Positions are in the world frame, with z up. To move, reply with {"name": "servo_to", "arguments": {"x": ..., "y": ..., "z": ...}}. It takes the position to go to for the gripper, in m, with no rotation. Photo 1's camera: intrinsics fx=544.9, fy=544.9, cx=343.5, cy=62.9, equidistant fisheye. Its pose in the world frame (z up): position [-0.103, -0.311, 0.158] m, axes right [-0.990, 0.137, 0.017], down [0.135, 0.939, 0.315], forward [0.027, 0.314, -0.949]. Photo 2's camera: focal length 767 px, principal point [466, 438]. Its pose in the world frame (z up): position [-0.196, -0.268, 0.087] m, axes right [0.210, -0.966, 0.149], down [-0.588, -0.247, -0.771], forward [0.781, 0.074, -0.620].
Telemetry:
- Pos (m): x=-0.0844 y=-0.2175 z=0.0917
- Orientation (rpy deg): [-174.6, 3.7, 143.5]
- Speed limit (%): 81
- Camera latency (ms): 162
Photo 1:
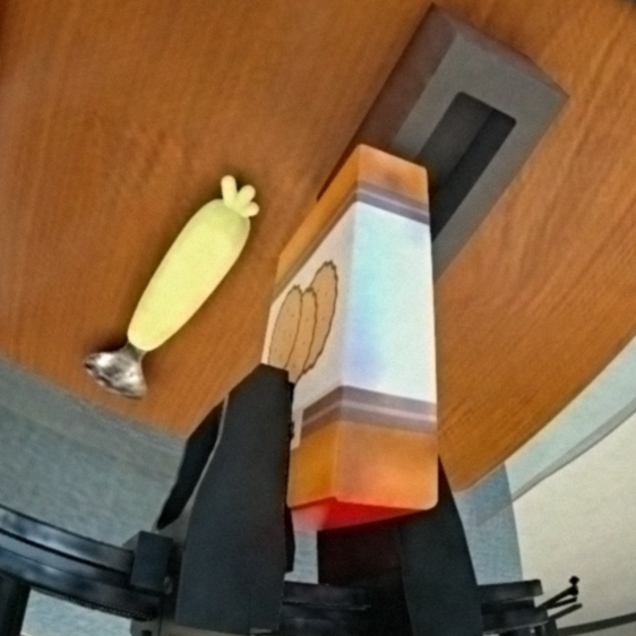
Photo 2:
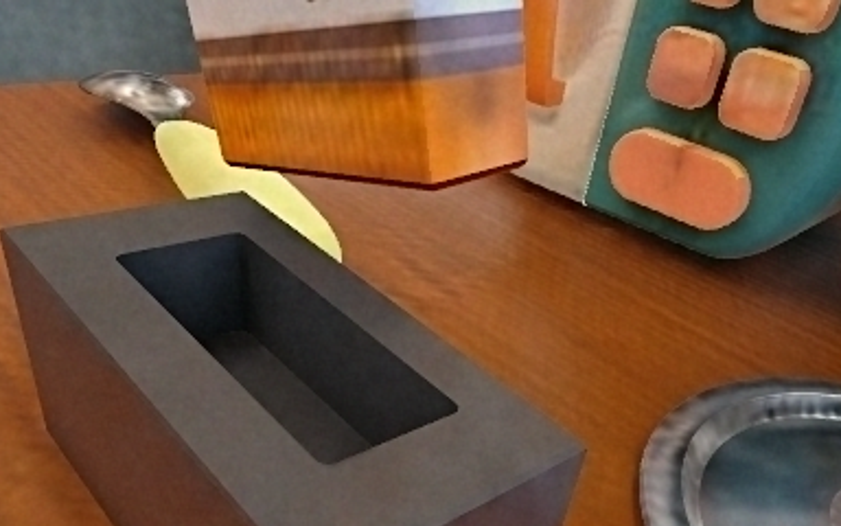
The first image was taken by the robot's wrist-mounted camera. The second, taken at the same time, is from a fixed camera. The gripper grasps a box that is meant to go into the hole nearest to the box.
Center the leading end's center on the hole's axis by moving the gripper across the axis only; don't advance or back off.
{"name": "servo_to", "arguments": {"x": -0.1088, "y": -0.2152, "z": 0.0917}}
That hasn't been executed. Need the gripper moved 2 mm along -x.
{"name": "servo_to", "arguments": {"x": -0.0864, "y": -0.2175, "z": 0.0917}}
